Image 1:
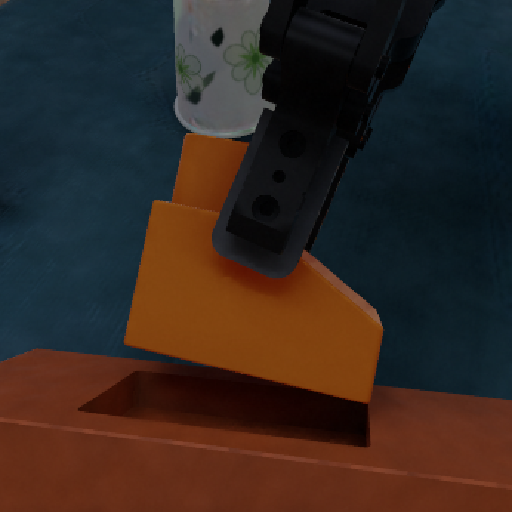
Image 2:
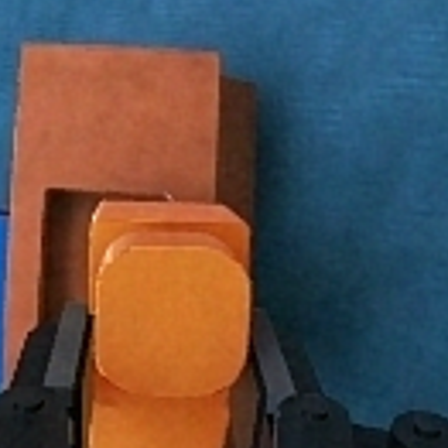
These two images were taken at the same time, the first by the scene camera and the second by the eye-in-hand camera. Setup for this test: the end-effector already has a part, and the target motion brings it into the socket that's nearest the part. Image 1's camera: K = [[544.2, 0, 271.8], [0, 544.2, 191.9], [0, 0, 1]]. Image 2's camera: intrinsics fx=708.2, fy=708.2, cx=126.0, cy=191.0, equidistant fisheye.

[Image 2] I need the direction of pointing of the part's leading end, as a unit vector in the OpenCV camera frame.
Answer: [0.01, -0.08, 1.00]

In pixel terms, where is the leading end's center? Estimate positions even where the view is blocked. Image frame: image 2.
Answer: (158,324)

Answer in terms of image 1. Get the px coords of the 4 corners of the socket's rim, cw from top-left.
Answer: (74,410), (136,370), (368,396), (370,448)

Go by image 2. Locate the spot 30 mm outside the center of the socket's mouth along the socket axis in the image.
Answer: (93,328)

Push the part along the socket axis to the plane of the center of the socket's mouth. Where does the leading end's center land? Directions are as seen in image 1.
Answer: (250,385)

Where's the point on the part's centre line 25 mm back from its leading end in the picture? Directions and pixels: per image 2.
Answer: (162,353)

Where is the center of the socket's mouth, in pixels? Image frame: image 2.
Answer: (101,313)

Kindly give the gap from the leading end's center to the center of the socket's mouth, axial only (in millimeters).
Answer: 7.2 mm

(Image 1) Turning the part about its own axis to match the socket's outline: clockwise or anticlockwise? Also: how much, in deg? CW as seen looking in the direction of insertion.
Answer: clockwise, 1°

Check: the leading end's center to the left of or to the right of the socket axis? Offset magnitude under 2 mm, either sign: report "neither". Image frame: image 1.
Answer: right

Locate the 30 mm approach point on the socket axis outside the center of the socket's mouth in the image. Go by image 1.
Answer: (242,281)

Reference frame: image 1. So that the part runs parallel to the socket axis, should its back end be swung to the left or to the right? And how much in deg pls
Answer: left, 8°

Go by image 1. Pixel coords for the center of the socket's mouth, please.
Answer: (234,402)

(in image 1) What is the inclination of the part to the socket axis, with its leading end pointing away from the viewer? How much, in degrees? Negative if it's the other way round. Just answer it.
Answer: 0

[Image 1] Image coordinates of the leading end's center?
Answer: (252,359)

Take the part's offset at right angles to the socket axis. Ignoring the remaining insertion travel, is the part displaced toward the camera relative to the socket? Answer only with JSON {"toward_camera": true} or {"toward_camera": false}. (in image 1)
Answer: {"toward_camera": false}

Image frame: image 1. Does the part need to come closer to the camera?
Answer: Yes.

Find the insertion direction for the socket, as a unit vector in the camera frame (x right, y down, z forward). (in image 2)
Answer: [0.02, 0.05, 1.00]

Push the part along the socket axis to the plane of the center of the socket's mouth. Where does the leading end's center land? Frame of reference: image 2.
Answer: (157,320)
